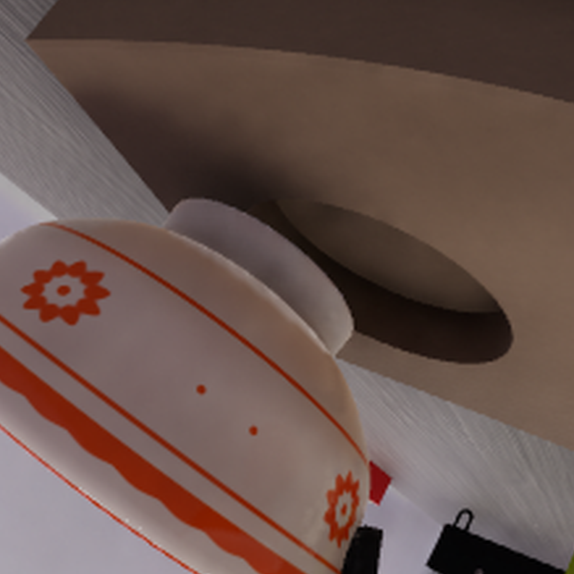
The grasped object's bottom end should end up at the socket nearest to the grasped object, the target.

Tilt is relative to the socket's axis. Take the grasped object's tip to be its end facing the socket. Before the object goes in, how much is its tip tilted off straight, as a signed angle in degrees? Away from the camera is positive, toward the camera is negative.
+2.2°
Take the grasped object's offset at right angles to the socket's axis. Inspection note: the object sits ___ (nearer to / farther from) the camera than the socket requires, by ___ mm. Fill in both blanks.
Nearer to, 3.1 mm
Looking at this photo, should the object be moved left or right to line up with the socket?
It should be moved right.
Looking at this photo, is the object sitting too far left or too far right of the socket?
It's sitting too far left.
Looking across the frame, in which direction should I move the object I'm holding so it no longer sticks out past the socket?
To the right.
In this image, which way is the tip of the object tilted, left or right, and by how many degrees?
Right, 8.2 degrees
